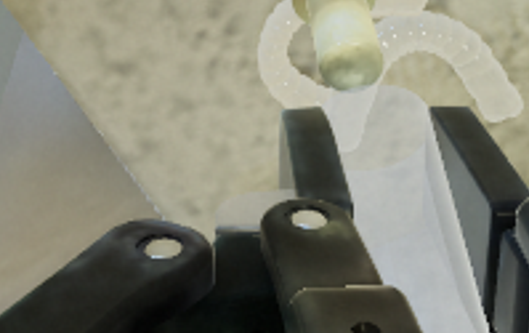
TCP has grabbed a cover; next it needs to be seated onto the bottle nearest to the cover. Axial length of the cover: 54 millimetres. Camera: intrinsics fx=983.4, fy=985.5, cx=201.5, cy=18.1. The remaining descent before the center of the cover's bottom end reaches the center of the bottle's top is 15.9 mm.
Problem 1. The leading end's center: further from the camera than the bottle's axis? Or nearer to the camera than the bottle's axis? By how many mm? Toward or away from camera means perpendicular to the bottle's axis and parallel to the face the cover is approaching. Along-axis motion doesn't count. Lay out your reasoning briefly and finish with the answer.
Leading end at (369, 128), bottle at (352, 68)
Gap along the axis ≈ 15.9 mm
Pushed straight on, it lands at (357, 78)
Its miss has a component of 10.8 px further from the camera
Scale that way ≈ 4.51 px/mm
Offset = 10.8 / 4.51 = 2.4 mm
Final answer: 2.4 mm further
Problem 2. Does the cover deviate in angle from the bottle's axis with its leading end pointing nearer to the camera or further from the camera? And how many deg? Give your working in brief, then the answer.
If it were straight, the cover would be seen about 37° from end-on
It's seen about 46° from end-on
Its back end leans 46 - 37 = 9° further from the camera, so its leading end points nearer to the camera
Final answer: 9 deg nearer
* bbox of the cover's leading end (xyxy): [307, 84, 431, 170]
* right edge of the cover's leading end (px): (431, 116)
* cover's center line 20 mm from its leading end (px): (389, 220)
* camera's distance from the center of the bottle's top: 18.5 cm
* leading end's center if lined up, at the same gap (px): (364, 118)
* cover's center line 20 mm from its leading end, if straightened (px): (387, 205)
